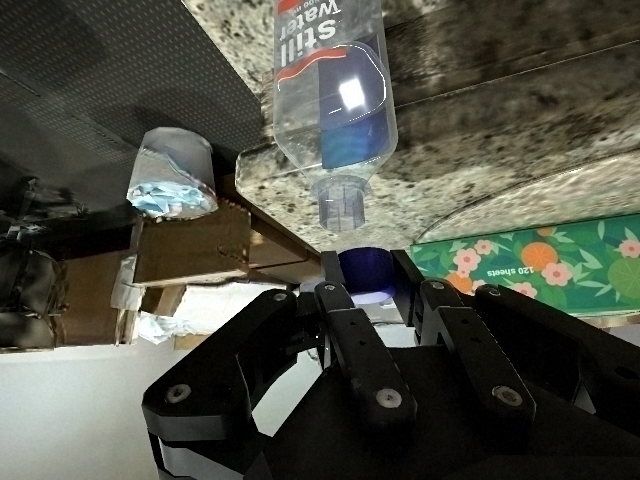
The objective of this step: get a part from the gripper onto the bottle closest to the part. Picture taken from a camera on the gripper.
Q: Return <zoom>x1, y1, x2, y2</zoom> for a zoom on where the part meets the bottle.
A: <zoom>310, 200, 430, 320</zoom>
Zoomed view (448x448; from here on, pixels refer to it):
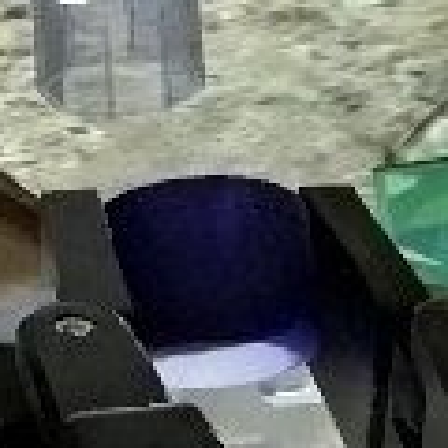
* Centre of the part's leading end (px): (197,218)
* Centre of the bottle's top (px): (121,89)
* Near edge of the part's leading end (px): (197,175)
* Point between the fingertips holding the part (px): (191,261)
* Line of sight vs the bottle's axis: 69°
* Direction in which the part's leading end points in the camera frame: [-0.03, -0.91, 0.42]
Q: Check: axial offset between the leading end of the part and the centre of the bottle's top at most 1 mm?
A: No
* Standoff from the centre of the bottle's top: 19 mm
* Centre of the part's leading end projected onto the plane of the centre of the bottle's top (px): (187,90)
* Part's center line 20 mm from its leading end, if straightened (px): (209,365)
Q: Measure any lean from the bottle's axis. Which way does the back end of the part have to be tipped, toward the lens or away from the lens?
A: Away from the lens
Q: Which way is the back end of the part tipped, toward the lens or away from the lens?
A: Toward the lens
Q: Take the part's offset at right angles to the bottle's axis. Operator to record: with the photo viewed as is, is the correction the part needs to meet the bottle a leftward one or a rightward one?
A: Leftward
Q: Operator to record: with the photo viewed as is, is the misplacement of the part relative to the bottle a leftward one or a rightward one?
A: Rightward
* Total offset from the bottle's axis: 9 mm
